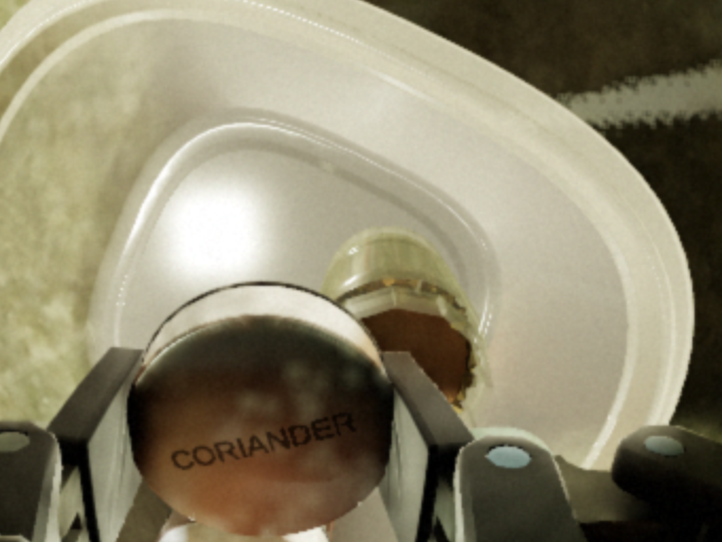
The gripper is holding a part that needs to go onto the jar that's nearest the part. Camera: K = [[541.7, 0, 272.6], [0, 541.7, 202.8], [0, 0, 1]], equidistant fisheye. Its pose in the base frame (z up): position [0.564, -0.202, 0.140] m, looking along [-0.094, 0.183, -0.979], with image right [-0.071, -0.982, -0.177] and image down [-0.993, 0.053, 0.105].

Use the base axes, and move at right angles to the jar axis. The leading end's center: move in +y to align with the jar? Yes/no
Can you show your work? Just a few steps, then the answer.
Move right ≈ 24.3 mm, along [-0.19, -0.98, 0.00]
Move away from the camera ≈ -0.4 mm, along [-0.98, 0.19, 0.00]
y: 24.3 × -0.98 + -0.4 × 0.19 = -23.9 mm
=> no
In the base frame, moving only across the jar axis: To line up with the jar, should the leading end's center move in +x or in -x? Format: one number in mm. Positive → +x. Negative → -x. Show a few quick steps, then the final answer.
Move right ≈ 24.3 mm, along [-0.19, -0.98, 0.00]
Move away from the camera ≈ -0.4 mm, along [-0.98, 0.19, 0.00]
x: 24.3 × -0.19 + -0.4 × -0.98 = -4.2 mm
=> -4.2
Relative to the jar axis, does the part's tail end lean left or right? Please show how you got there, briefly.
Leading end at [262, 397]
10 mm back along its center line: [262, 427]
If it were straight, that would be at [250, 423]
The difference has a component of 11.9 px right
At about 6.14 px/mm, that's 11.9 / 6.14 = 1.9 mm
Its tail end leans asin(1.9 / 10) = 11° that way, so its leading end points left
=> right
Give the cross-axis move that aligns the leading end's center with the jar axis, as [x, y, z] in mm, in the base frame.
[-4.1, -23.9, 0.0]
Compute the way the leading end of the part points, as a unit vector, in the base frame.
[0.08, 0.18, -0.98]
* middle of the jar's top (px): [396, 395]
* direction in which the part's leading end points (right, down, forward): [-0.01, -0.17, 0.99]
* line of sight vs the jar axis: 26°
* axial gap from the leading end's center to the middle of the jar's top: 8.7 mm
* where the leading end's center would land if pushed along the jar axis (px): [271, 377]
